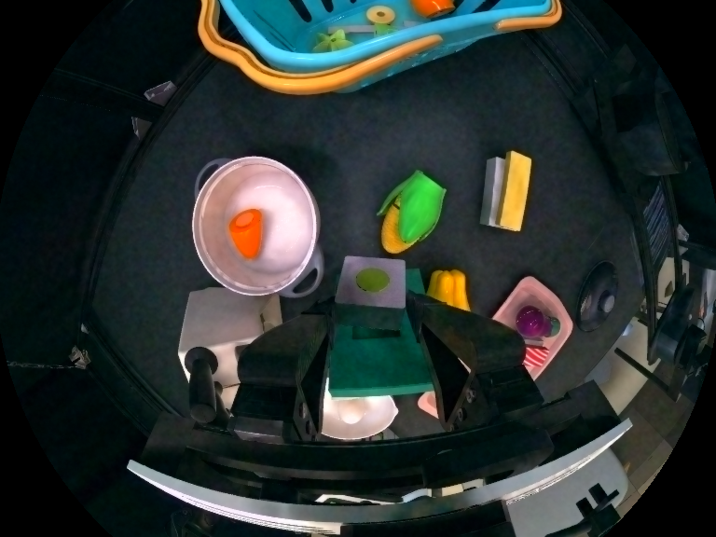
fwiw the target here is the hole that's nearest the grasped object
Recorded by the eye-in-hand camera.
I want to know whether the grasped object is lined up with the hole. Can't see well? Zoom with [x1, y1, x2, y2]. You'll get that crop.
[310, 260, 480, 430]
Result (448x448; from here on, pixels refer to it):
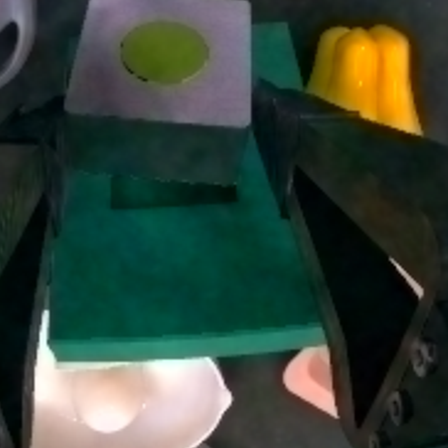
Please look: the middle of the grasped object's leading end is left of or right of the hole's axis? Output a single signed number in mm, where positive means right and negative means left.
-1.7
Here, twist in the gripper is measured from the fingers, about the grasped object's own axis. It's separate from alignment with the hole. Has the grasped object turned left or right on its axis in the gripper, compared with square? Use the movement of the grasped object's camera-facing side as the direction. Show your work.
Across its leading end, its midline runs from (83, 107) to (240, 120)
Square in the fingers, that would run from (82, 116) to (239, 111)
So it's rolled about 9° left
So: Left
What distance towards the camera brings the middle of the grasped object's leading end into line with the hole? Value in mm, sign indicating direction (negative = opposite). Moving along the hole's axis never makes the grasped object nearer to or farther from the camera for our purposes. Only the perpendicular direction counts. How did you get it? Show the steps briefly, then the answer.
Leading end at (161, 114), hole at (171, 150)
Gap along the axis ≈ 35.0 mm
Pushed straight in, it lands at (167, 194)
Its miss has a component of 43.4 px closer to the camera
Scale that way ≈ 2.94 px/mm
Offset = 43.4 / 2.94 = 14.8 mm
So: -14.8
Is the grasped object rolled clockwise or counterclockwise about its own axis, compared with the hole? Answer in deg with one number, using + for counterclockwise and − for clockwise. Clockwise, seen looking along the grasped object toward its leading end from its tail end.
-8
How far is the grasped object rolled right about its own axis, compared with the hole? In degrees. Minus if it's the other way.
-8
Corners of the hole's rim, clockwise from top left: (106, 104), (228, 96), (243, 201), (105, 210)
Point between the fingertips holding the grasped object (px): (158, 103)
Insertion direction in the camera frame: [0.09, 0.73, 0.68]
